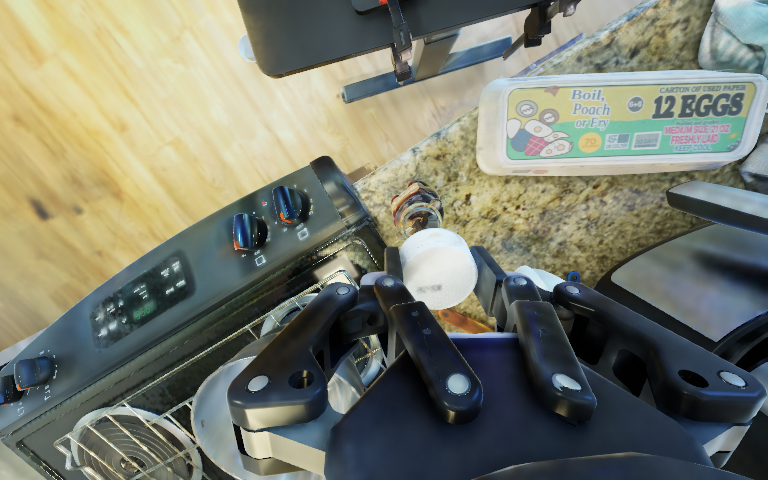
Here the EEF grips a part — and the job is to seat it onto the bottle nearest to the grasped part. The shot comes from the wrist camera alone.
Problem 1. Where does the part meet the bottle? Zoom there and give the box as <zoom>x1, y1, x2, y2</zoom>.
<zoom>340, 170, 530, 360</zoom>
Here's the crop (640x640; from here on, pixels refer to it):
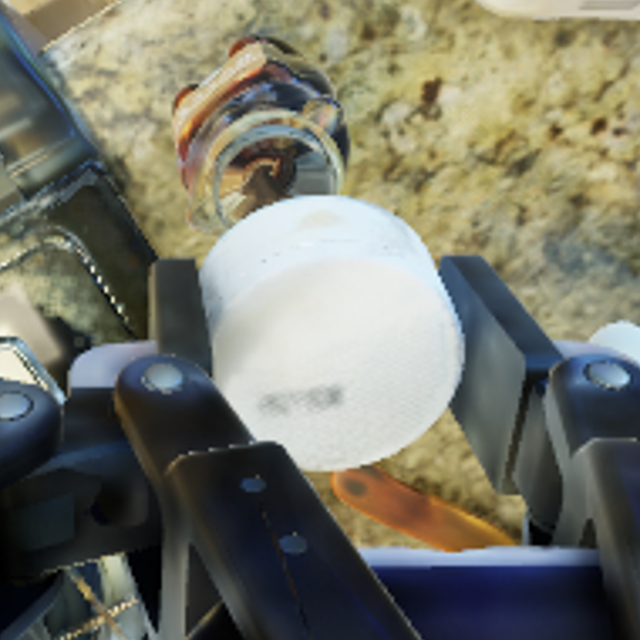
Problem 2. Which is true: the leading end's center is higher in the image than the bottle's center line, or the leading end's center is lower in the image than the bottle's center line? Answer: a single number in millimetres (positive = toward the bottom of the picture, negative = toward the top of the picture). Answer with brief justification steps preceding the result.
Leading end at (313, 305), bottle at (276, 194)
Gap along the axis ≈ 110.6 mm
Pushed straight on, it lands at (263, 161)
Its miss has a component of 32.4 px toward the top of the picture
Scale that way ≈ 3.6 px/mm
Offset = 32.4 / 3.6 = 9.0 mm
Answer: -9.0
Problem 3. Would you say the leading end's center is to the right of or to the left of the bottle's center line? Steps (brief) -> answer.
Leading end at (313, 305), bottle at (276, 194)
Gap along the axis ≈ 110.6 mm
Pushed straight on, it lands at (263, 161)
Its miss has a component of 14.8 px to the left
Scale that way ≈ 3.7 px/mm
Offset = 14.8 / 3.7 = 4.0 mm
Answer: left
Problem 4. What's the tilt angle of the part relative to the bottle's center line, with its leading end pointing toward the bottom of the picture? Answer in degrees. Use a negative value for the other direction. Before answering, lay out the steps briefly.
Leading end at (313, 305)
10 mm back along its center line: (323, 338)
If it were straight, that would be at (321, 327)
The difference has a component of 11.0 px toward the bottom of the picture
At about 5.91 px/mm, that's 11.0 / 5.91 = 1.9 mm
Its back end leans asin(1.9 / 10) = 11° that way, so its leading end points toward the top of the picture
Answer: -11
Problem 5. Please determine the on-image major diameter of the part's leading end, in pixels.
247
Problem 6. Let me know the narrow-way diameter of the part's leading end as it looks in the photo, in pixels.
207
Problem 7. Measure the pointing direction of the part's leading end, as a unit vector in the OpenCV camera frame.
[-0.02, -0.46, 0.89]
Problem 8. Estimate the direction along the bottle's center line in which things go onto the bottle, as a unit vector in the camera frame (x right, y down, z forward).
[0.03, -0.29, 0.96]
